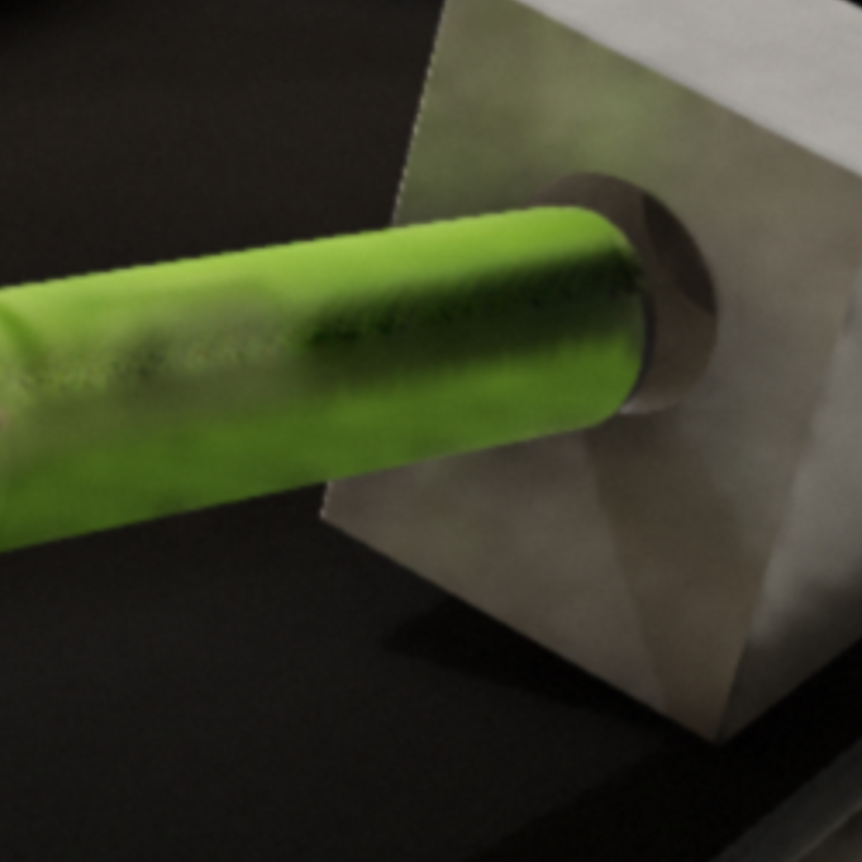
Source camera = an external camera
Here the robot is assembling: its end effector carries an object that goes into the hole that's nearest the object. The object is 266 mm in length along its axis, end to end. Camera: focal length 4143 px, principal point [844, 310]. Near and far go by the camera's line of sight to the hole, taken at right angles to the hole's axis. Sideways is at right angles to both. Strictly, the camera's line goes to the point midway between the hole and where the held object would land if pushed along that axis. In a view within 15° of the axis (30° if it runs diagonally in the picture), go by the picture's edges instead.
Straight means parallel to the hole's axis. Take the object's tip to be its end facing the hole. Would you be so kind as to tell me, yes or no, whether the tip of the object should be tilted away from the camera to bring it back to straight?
Yes
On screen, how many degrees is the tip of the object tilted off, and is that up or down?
13.1°, down
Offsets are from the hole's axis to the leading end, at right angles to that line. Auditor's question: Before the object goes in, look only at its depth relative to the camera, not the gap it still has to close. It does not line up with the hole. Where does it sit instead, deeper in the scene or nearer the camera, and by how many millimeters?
Deeper in the scene, 1 mm
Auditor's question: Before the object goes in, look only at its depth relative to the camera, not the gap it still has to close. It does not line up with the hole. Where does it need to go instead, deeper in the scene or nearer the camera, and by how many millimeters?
Nearer the camera, 1 mm
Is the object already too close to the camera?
No
